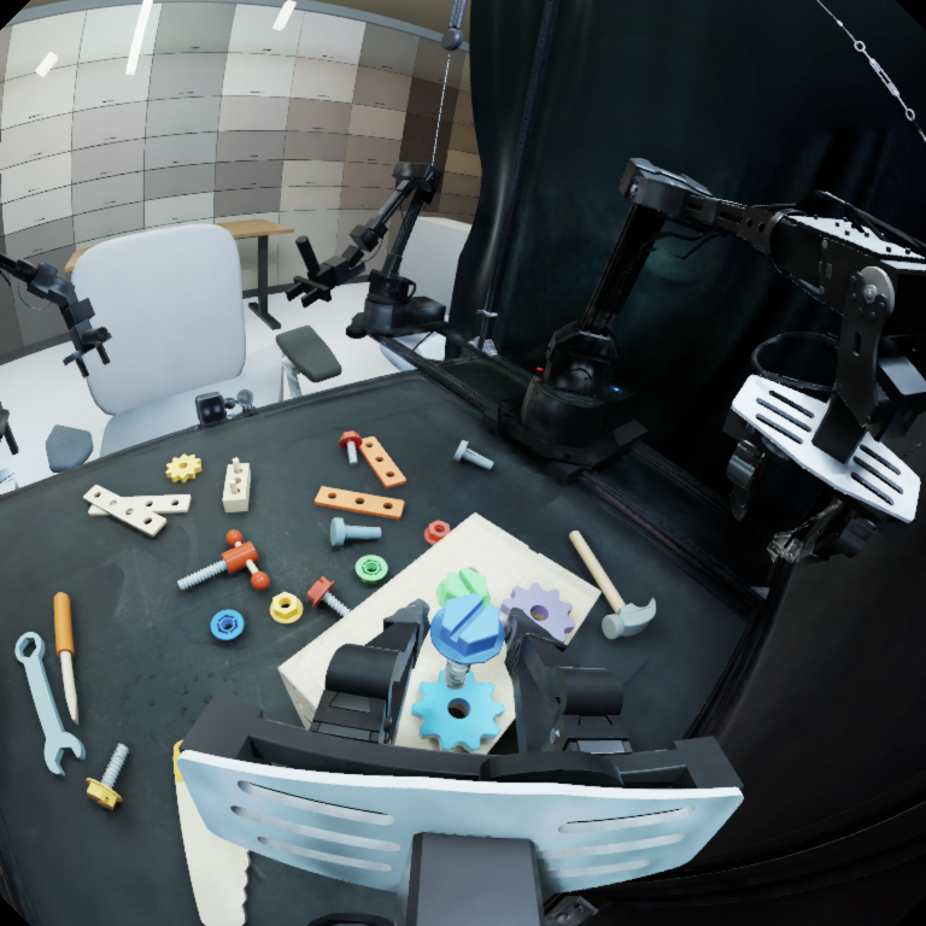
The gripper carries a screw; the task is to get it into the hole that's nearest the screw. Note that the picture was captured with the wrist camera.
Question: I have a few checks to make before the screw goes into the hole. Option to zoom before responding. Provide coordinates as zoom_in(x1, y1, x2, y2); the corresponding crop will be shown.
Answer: zoom_in(390, 620, 520, 750)
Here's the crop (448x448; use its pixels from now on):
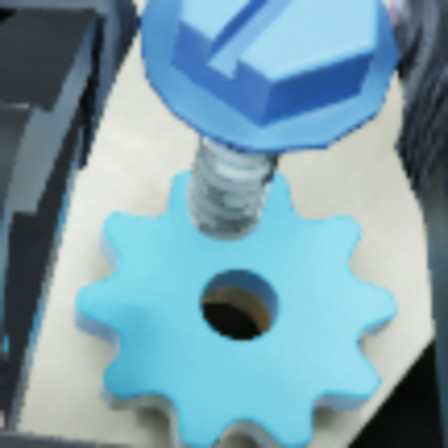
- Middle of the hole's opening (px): (239, 304)
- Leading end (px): (224, 213)
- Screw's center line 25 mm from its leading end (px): (247, 132)
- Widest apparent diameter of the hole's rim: 80 px
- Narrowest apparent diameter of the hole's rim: 70 px
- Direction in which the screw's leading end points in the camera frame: [-0.14, 0.83, 0.54]
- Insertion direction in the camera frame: [-0.16, 0.79, 0.59]
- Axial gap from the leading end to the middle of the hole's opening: 28.7 mm
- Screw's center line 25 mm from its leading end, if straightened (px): (250, 142)
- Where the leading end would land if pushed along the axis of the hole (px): (199, 279)
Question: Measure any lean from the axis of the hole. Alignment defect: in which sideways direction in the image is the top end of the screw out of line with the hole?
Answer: Left
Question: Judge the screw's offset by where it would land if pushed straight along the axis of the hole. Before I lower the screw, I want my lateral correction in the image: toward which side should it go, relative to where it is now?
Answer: The right.
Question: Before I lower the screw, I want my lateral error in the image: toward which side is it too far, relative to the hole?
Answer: The left.
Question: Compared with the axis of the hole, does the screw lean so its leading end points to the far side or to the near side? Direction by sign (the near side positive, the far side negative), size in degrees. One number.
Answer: 3.3
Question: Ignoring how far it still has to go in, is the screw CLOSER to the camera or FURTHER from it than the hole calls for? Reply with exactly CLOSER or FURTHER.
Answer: FURTHER
